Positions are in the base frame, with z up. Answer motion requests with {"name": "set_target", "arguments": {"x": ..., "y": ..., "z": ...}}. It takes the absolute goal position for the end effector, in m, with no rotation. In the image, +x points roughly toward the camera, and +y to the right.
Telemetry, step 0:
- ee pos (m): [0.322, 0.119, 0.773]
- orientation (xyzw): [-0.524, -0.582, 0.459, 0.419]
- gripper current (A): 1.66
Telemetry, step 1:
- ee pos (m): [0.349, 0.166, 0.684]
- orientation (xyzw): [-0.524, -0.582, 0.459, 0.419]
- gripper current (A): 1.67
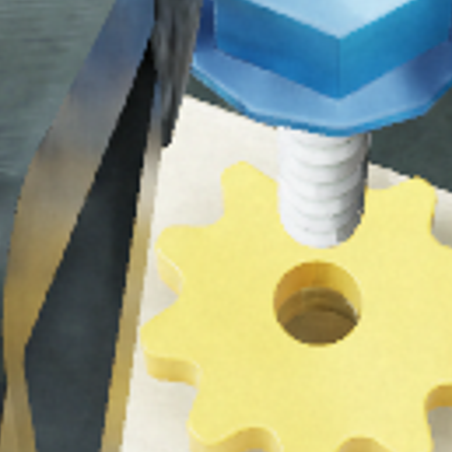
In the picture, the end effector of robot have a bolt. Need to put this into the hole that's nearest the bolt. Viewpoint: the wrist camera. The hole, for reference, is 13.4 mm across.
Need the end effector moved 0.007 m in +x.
{"name": "set_target", "arguments": {"x": 0.356, "y": 0.166, "z": 0.684}}
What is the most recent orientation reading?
[-0.524, -0.582, 0.459, 0.419]
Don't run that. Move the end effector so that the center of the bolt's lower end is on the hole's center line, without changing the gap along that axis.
{"name": "set_target", "arguments": {"x": 0.345, "y": 0.166, "z": 0.684}}
